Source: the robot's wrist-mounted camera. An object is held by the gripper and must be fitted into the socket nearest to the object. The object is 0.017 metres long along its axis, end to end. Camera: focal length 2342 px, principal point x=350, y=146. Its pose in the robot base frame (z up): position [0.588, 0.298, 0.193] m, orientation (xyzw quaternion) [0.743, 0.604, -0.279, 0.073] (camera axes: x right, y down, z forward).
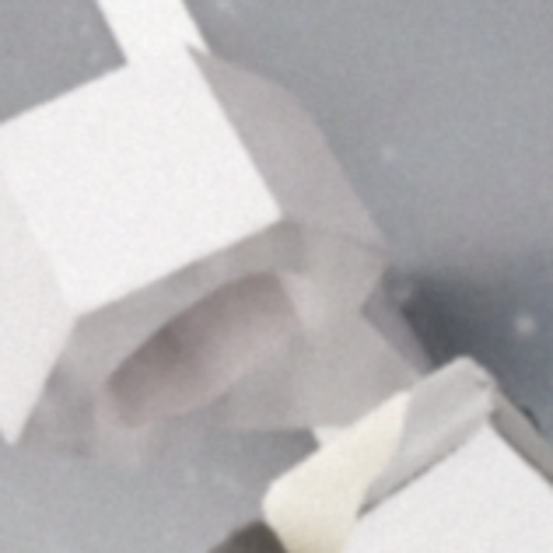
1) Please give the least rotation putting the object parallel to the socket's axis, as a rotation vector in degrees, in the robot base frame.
[5, -12, 3]
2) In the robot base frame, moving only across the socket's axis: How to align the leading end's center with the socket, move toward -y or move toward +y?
-y
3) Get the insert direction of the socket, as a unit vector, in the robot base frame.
[-0.91, -0.41, 0.00]
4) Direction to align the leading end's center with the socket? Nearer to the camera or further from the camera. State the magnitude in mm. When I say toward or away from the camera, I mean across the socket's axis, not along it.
further, 10 mm
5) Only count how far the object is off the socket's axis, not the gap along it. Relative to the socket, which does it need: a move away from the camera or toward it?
away
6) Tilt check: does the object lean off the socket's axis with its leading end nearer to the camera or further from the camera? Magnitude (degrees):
nearer, 13°
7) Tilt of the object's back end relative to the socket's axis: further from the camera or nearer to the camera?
further
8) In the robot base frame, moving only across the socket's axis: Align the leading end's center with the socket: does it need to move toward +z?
no
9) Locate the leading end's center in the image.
x=344, y=437
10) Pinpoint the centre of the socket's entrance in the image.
x=205, y=351
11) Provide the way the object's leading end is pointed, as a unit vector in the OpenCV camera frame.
[-0.52, -0.82, 0.26]
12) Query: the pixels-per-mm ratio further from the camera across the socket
5.7
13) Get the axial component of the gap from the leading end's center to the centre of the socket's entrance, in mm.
16 mm
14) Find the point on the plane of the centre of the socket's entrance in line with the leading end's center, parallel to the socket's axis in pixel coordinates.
x=246, y=261
